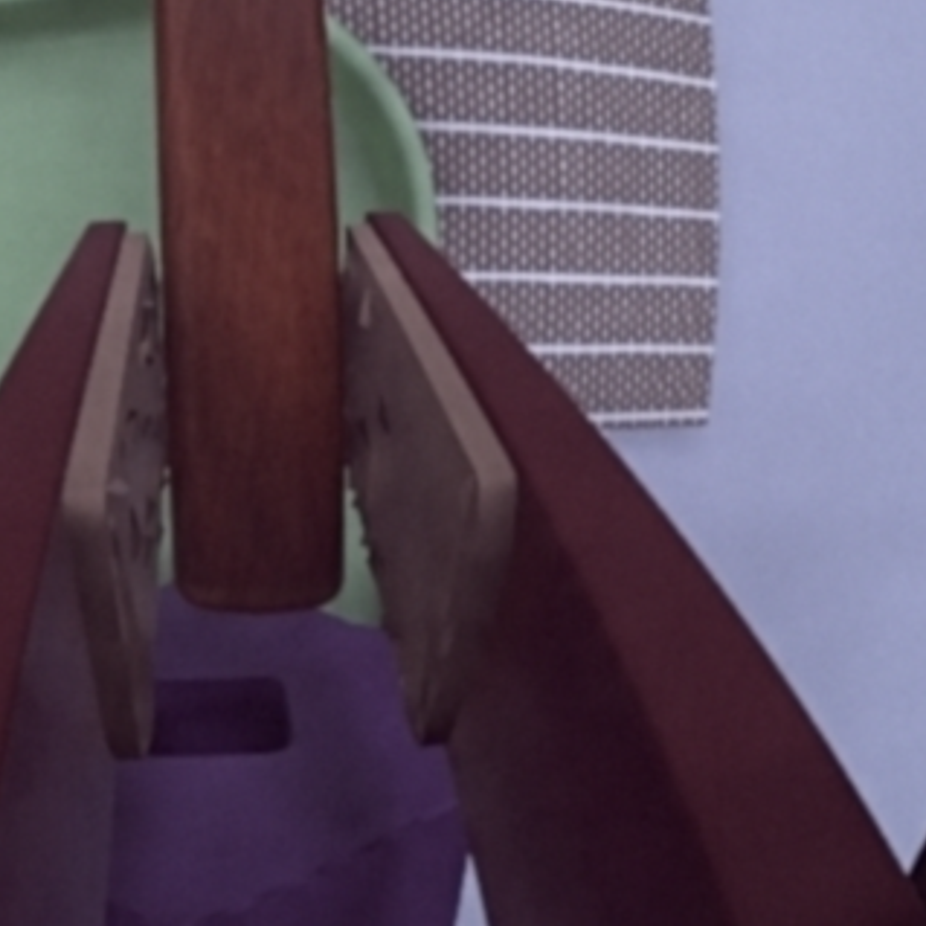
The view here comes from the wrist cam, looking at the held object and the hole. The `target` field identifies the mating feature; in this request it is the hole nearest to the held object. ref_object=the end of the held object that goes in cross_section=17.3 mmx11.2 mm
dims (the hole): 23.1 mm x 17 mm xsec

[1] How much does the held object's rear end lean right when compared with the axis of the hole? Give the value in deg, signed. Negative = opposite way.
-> 1
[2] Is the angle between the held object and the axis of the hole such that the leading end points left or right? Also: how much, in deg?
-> Left, 1°
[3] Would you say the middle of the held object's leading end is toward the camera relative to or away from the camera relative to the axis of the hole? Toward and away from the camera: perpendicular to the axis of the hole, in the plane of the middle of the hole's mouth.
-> Toward
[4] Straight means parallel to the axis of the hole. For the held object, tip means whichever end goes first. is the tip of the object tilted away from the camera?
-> yes
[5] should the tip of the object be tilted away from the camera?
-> no
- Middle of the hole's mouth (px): (196, 714)
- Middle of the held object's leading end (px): (258, 597)
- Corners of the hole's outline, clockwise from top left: (114, 679), (288, 675), (295, 753), (91, 756)
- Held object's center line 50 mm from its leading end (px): (243, 87)
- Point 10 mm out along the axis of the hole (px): (191, 645)
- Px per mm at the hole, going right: 8.2
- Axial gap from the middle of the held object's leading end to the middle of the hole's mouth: 1.93 cm
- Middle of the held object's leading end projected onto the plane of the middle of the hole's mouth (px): (264, 745)
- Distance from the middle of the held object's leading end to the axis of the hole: 1.05 cm
